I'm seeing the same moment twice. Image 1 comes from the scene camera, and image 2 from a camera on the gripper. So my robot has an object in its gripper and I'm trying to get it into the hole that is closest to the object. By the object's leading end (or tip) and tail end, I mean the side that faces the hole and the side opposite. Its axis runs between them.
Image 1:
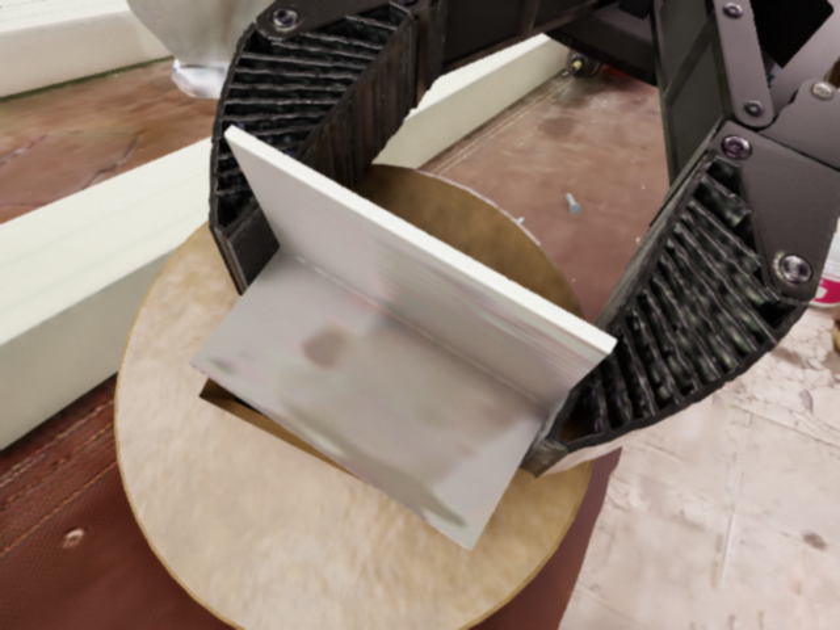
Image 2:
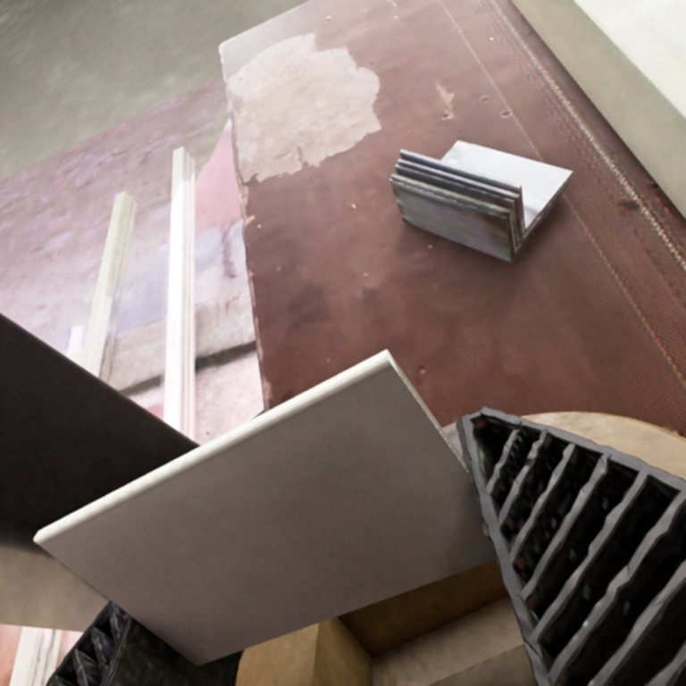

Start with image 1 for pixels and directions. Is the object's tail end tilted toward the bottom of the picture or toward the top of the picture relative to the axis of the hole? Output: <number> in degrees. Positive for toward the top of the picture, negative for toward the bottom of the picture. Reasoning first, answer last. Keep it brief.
Leading end at [371, 383]
30 mm back along its center line: [351, 329]
If it were straight, that would be at [337, 365]
The difference has a component of 36.4 px toward the top of the picture
At about 7.78 px/mm, that's 36.4 / 7.78 = 4.7 mm
Its tail end leans asin(4.7 / 30) = 9° that way, so its leading end points toward the bottom of the picture
Answer: 9
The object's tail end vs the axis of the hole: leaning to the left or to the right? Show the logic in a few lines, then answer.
Leading end at [371, 383]
30 mm back along its center line: [351, 329]
If it were straight, that would be at [337, 365]
The difference has a component of 12.7 px to the right
At about 7.76 px/mm, that's 12.7 / 7.76 = 1.6 mm
Its tail end leans asin(1.6 / 30) = 3° that way, so its leading end points to the left
Answer: right
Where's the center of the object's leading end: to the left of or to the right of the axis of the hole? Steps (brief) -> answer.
Leading end at [371, 383], hole at [351, 391]
Gap along the axis ≈ 22.9 mm
Pushed straight in, it lands at [386, 391]
Its miss has a component of 34.8 px to the right
Scale that way ≈ 4.6 px/mm
Offset = 34.8 / 4.6 = 7.6 mm
Answer: right
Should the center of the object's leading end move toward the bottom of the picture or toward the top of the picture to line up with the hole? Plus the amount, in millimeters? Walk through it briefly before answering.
Leading end at [371, 383], hole at [351, 391]
Gap along the axis ≈ 22.9 mm
Pushed straight in, it lands at [386, 391]
Its miss has a component of 0.1 px toward the bottom of the picture
Scale that way ≈ 4.67 px/mm
Offset = 0.1 / 4.67 = 0.0 mm
Answer: 0.0 mm
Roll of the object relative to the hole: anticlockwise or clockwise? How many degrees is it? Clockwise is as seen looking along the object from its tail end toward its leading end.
6° clockwise
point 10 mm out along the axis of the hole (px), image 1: [342, 388]
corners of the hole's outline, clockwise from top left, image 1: [265, 271], [509, 385], [446, 524], [198, 396]
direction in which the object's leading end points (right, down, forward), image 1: [0.00, 0.34, 0.94]
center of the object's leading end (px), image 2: [346, 537]
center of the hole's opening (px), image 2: [445, 596]
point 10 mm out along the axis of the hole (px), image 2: [417, 559]
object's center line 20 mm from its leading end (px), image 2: [278, 462]
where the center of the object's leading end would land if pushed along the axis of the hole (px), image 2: [415, 625]
